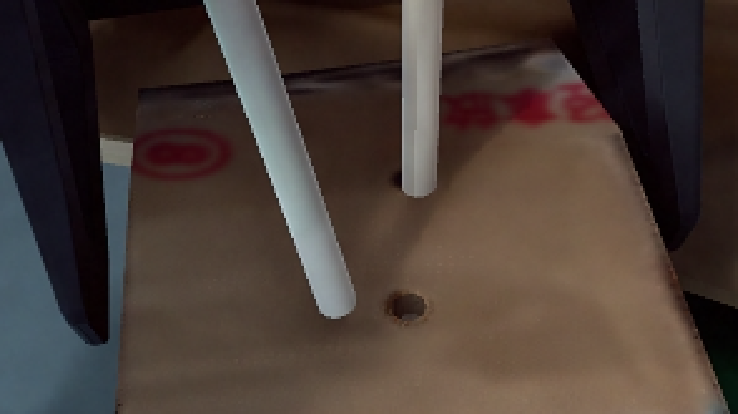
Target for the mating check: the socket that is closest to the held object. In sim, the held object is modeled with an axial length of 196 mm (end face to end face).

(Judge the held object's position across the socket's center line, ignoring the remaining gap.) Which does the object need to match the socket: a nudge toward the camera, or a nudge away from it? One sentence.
It needs a nudge away from the camera.
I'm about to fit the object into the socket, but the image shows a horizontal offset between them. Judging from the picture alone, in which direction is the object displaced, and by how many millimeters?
Left, 8.5 mm.
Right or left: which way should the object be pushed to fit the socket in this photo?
It should be pushed to the right.
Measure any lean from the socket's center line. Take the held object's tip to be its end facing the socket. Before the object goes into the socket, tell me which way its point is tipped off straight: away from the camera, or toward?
Toward
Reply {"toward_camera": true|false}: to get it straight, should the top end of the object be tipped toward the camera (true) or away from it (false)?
{"toward_camera": true}
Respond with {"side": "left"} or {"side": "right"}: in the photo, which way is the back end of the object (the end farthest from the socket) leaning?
{"side": "left"}
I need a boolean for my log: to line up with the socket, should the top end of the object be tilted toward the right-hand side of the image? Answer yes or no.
yes
